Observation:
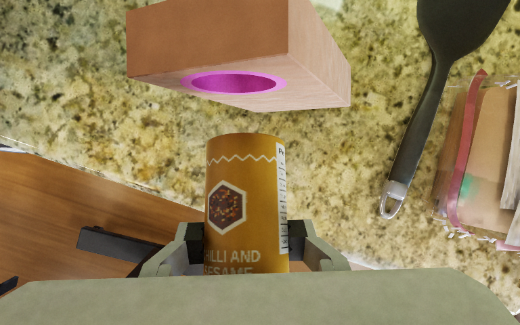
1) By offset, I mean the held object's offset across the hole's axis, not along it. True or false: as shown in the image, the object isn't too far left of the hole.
True

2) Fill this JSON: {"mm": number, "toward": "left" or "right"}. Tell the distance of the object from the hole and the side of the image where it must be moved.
{"mm": 7, "toward": "left"}

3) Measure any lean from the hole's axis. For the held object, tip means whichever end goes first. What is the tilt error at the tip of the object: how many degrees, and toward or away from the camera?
14.6° away from the camera
